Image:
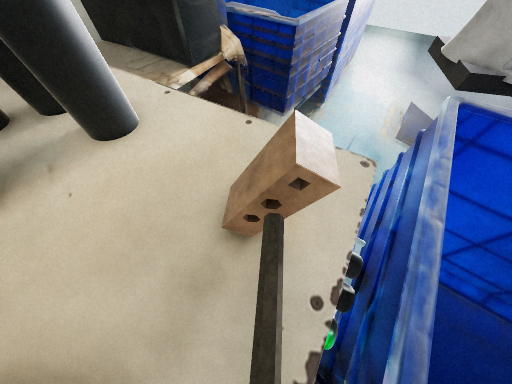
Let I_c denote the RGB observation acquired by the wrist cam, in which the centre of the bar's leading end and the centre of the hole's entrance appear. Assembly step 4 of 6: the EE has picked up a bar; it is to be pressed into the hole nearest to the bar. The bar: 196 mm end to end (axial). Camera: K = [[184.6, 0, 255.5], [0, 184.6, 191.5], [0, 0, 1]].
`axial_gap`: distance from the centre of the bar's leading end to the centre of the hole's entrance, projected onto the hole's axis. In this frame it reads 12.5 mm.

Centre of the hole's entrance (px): [271, 204]
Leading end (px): [274, 217]
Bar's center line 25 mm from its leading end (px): [271, 269]
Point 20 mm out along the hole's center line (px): [268, 237]
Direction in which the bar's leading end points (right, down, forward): [0.10, -0.81, 0.57]
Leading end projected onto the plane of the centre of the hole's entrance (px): [275, 196]
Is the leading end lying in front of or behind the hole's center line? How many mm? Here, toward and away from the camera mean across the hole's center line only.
8.2 mm in front
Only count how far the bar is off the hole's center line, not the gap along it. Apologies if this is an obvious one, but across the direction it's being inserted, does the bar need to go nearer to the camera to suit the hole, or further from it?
further
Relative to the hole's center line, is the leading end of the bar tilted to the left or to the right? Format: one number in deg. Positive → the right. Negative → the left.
0
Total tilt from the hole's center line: 1°
